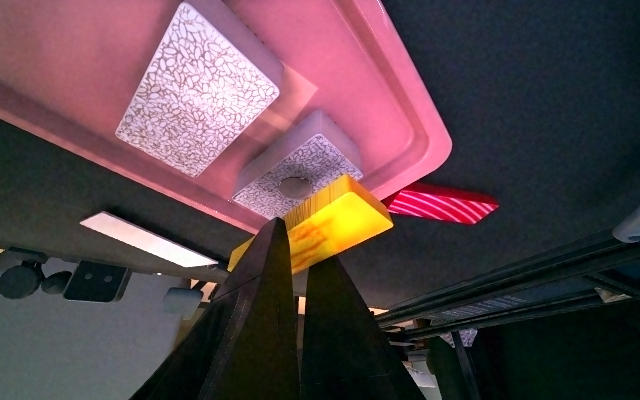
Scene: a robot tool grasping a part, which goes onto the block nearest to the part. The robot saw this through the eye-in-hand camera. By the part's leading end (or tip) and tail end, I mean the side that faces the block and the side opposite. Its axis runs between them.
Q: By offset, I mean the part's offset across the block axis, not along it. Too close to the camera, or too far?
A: Too close.
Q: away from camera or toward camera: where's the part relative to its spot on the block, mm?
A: toward camera, 6 mm
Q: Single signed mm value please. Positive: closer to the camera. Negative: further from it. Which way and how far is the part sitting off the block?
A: 6
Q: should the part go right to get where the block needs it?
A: no
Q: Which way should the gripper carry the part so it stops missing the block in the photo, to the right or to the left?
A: It should carry it to the left.
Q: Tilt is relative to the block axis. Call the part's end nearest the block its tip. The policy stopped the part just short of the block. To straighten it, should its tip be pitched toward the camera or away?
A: Its tip should be pitched toward the camera.
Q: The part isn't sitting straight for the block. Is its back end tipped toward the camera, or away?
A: Toward
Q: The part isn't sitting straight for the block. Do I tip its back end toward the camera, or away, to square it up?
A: Away
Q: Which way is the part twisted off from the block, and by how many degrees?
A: Counterclockwise, 3°
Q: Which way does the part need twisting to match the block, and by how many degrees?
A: Clockwise, 3°
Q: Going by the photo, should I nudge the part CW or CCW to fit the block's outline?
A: Nudge it 3° CW.
